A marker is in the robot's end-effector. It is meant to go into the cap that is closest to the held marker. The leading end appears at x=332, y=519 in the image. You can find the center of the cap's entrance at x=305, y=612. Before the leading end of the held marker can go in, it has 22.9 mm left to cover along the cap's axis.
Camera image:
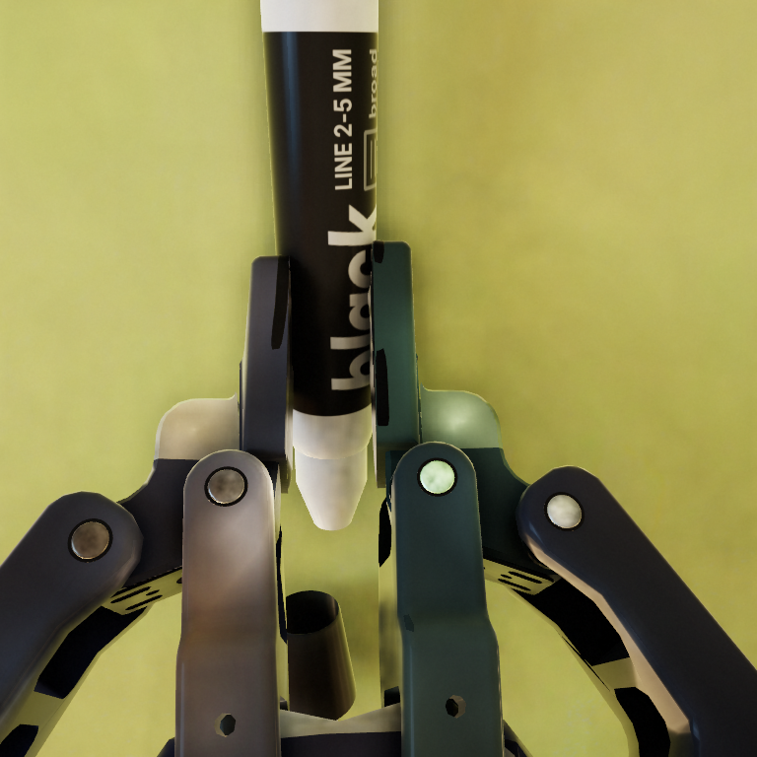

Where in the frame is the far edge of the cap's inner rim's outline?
x=303, y=592
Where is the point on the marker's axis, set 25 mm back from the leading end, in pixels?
x=330, y=412
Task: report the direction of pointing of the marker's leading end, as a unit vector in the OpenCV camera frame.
[-0.01, 0.91, 0.41]
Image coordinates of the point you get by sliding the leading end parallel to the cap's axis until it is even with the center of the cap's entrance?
x=341, y=609
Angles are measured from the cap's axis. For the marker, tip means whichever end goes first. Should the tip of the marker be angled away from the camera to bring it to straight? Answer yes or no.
no
